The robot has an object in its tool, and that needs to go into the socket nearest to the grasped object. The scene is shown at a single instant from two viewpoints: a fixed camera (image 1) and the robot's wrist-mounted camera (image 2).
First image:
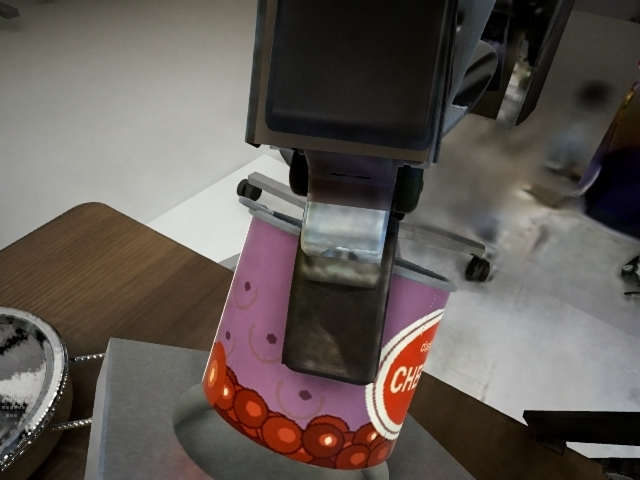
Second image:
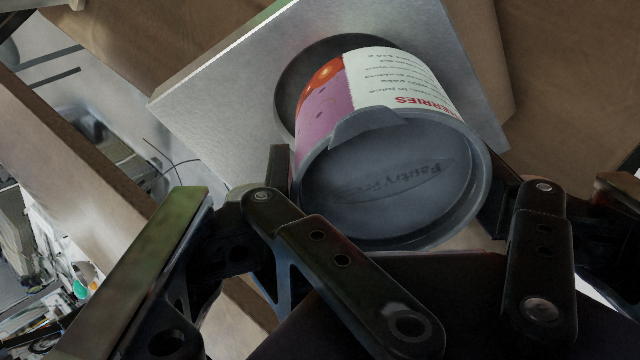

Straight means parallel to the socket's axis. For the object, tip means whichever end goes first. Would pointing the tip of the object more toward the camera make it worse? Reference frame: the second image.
Yes
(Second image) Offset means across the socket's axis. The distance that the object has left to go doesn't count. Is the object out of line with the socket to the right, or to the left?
right
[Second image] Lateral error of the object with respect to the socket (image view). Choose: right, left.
Right
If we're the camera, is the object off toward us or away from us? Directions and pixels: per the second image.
away from us
